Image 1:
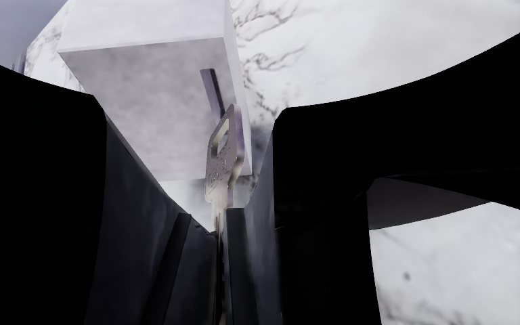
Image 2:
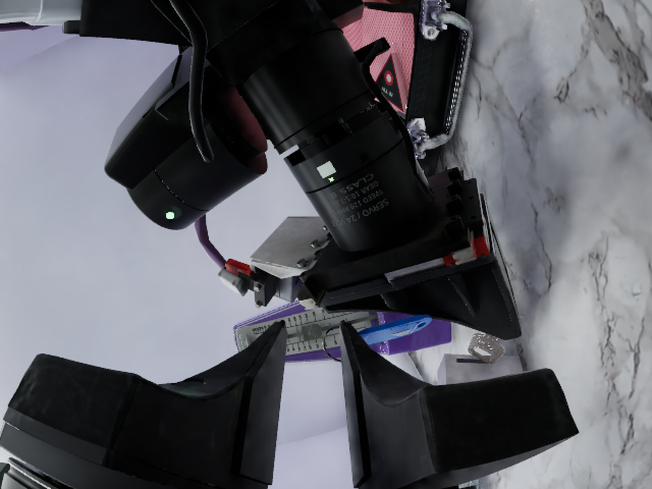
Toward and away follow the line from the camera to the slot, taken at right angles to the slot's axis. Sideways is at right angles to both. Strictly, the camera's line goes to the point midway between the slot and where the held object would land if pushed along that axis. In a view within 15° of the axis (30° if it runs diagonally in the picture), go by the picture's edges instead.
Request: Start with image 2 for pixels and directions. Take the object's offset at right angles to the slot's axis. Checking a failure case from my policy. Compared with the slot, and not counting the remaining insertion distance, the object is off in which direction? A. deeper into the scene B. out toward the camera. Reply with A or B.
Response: A
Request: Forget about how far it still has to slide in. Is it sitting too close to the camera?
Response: No
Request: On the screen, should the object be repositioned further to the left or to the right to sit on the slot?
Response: It should be repositioned further to the left.
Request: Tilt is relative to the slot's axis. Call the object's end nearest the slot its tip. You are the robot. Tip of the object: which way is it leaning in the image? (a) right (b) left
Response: b
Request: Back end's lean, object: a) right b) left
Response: a
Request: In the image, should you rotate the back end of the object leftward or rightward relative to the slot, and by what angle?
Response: Leftward, 5°
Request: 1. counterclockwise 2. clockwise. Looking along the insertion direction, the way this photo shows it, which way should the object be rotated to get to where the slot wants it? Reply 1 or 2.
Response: 1
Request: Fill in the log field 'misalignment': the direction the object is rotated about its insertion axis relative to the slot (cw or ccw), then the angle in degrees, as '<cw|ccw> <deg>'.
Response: cw 29
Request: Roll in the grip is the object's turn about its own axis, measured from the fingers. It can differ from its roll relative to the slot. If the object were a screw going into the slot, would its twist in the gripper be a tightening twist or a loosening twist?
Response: It would be a tightening twist of 20 degrees.
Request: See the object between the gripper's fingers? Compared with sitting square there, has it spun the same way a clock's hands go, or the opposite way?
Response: It has spun the same way as a clock's hands, by 20°.
